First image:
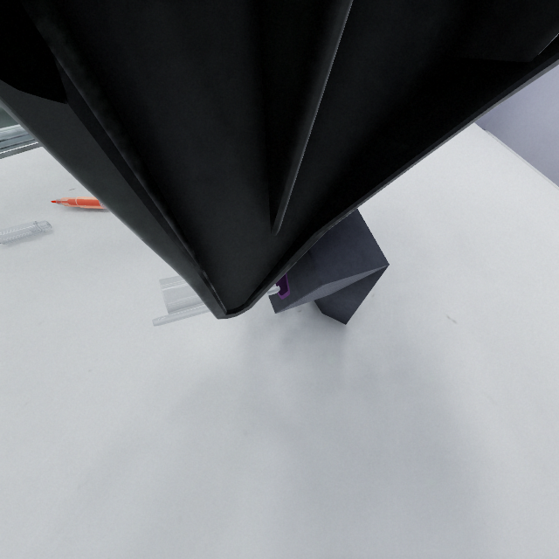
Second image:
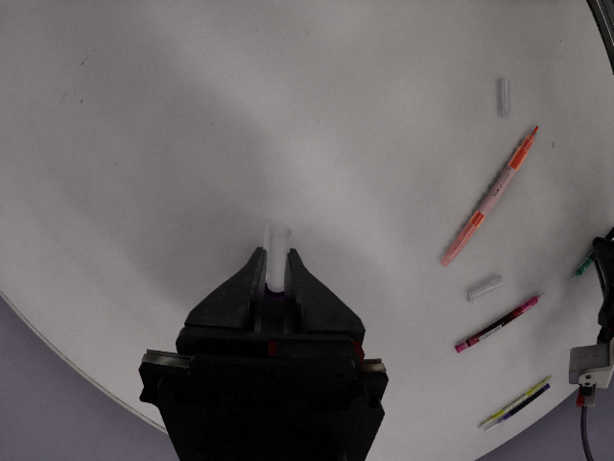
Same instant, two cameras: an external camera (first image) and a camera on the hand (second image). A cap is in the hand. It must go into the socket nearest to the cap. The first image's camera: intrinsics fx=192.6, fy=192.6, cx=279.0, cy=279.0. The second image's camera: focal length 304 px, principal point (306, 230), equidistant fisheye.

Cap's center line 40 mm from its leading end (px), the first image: (163, 302)
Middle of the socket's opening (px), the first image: (276, 274)
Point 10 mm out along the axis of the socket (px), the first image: (255, 278)
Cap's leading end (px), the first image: (271, 275)
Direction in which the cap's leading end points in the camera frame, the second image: [-0.11, 0.82, 0.55]
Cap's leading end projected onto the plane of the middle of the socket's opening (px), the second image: (274, 286)
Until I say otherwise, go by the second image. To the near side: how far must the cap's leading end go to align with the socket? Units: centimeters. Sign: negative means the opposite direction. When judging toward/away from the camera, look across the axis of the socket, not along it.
0.06
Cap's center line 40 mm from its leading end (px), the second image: (277, 229)
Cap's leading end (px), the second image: (274, 284)
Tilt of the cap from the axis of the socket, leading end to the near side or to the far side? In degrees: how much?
Near side, 3°
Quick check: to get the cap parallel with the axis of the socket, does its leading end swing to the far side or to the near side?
Far side
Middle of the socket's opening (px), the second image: (273, 287)
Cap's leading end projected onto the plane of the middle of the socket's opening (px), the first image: (275, 274)
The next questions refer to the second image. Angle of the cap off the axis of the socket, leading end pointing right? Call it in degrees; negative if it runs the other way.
-1
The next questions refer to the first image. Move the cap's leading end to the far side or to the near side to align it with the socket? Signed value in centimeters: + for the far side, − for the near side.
-0.08
